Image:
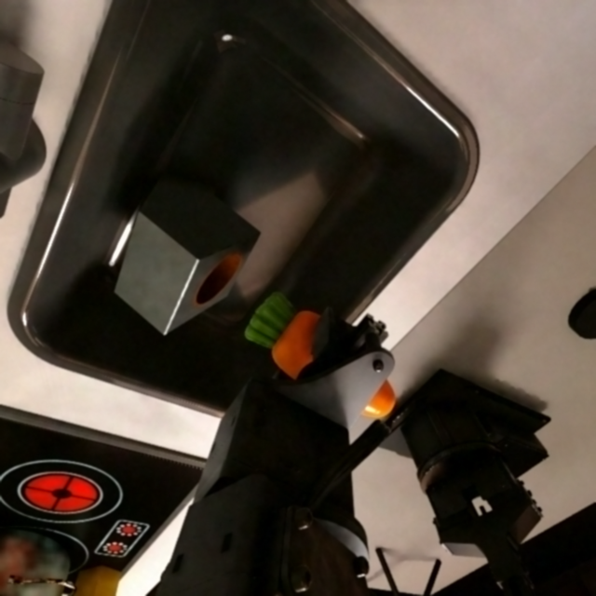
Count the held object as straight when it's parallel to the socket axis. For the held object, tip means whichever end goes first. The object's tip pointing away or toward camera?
toward

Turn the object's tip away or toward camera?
away

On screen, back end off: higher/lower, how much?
Higher, 3°

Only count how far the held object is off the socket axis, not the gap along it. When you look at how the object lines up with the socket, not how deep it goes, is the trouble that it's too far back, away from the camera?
No

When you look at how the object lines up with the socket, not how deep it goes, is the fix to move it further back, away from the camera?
Yes
